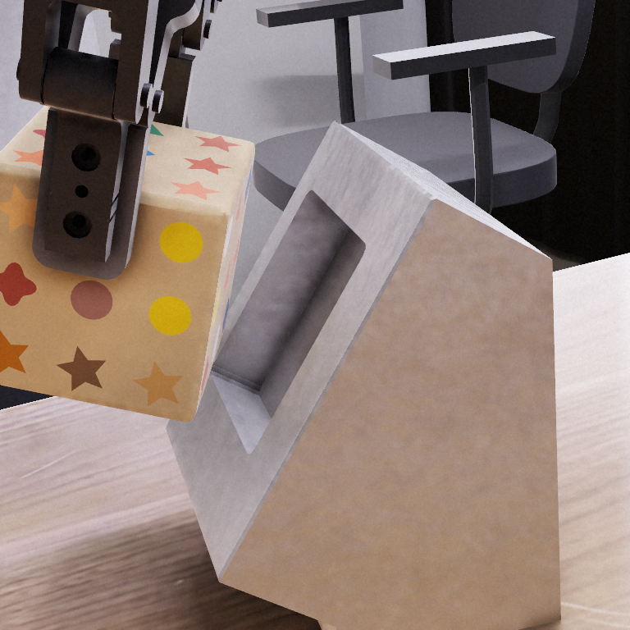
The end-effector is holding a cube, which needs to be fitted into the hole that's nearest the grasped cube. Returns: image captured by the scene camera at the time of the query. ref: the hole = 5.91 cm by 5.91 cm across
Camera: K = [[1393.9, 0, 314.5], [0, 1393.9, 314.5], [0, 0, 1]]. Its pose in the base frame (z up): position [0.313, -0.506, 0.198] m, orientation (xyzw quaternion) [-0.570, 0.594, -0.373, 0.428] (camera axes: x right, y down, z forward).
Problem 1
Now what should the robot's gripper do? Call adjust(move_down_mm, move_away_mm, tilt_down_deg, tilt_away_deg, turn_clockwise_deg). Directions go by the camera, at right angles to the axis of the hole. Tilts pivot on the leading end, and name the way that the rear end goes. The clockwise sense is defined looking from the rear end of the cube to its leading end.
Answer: adjust(2.5, -4.4, -14, -21, -11)
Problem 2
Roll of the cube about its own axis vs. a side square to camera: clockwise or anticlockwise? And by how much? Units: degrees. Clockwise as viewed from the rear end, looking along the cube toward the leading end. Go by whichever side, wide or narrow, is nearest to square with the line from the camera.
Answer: 23° clockwise
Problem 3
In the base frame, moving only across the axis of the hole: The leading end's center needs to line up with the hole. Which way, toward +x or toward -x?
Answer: -x
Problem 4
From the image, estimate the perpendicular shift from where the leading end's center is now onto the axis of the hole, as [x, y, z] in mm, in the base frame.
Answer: [-4.8, -0.3, -1.2]
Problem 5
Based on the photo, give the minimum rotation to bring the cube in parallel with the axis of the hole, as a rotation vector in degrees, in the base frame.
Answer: [20, -5, 14]
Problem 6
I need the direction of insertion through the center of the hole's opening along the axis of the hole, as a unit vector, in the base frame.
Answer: [0.20, -0.80, -0.57]
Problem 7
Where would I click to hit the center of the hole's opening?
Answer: (281, 314)
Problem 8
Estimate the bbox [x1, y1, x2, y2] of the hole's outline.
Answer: [209, 187, 368, 458]
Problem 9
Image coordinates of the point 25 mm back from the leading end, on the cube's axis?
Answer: (131, 259)
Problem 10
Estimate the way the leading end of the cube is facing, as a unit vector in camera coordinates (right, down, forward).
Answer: [0.98, 0.20, 0.00]
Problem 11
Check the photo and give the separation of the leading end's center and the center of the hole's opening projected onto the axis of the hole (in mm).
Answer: 16.1
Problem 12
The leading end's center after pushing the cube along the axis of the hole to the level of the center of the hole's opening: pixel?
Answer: (280, 303)
